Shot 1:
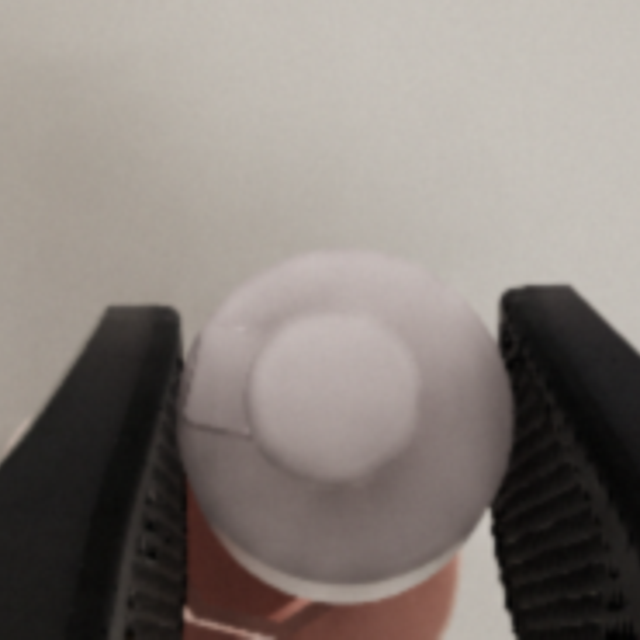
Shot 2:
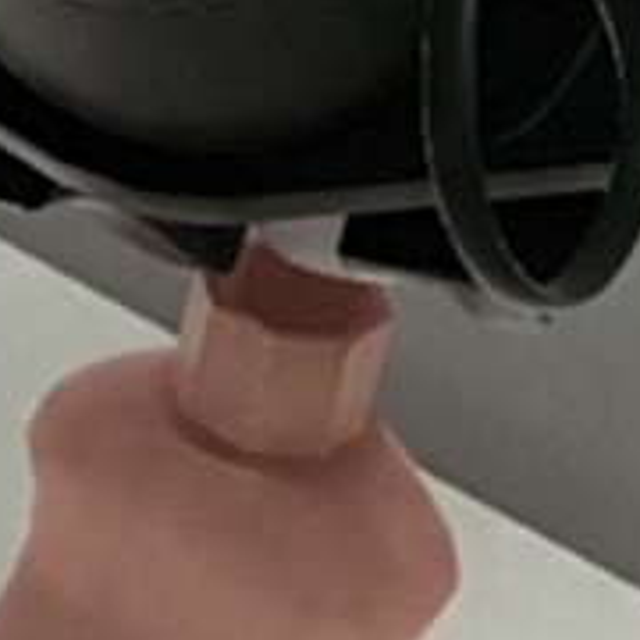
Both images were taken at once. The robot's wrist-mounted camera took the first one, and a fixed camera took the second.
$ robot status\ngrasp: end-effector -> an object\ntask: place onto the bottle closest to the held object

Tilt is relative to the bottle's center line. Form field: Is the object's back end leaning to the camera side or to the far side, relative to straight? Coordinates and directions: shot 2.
The back end leans 7° to the far side.

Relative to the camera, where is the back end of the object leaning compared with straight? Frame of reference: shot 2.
Away from the camera

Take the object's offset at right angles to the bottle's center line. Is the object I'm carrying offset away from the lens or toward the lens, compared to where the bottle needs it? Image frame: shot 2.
It's offset away from the lens.

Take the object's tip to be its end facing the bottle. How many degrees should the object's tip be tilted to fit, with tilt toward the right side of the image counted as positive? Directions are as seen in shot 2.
-8°

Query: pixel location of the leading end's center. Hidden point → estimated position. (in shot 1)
(342, 445)

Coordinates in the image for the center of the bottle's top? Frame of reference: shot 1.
(266, 514)

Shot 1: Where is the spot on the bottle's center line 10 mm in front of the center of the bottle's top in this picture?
(283, 505)

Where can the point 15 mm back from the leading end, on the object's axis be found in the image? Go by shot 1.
(345, 404)

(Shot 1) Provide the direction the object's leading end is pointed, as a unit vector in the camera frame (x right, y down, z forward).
[0.00, 0.39, 0.92]

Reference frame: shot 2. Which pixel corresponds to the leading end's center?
(377, 234)

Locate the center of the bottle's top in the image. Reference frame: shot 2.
(296, 288)

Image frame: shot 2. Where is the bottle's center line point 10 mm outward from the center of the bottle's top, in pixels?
(317, 205)

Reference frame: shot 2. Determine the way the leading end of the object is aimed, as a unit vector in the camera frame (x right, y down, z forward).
[-0.08, 0.91, 0.40]

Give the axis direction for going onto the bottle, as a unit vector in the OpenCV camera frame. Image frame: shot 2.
[-0.21, 0.83, 0.52]

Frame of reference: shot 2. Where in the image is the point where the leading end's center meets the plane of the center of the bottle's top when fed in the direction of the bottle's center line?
(364, 285)

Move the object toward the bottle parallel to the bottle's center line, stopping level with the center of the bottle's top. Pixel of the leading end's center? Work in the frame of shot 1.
(329, 453)
